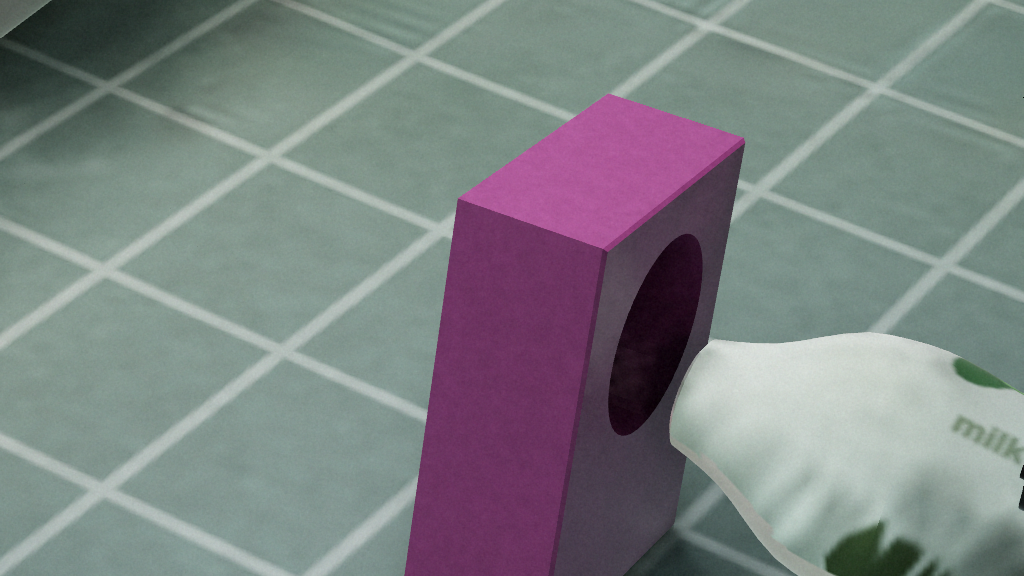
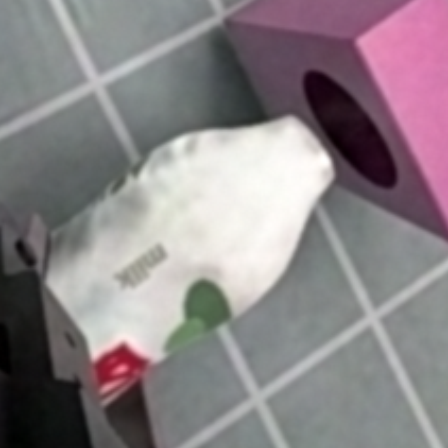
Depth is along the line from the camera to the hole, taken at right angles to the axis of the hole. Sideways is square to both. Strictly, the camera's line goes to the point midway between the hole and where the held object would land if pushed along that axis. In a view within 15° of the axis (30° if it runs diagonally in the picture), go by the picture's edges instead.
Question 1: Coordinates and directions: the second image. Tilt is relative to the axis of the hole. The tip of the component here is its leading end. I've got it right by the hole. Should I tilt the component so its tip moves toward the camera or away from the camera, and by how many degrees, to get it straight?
Tip away from the camera, 4°

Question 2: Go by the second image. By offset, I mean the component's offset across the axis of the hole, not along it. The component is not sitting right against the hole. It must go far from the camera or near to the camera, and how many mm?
Near to the camera, by 8.0 mm.

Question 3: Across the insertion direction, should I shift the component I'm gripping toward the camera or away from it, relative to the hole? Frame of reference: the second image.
I should shift it toward the camera.
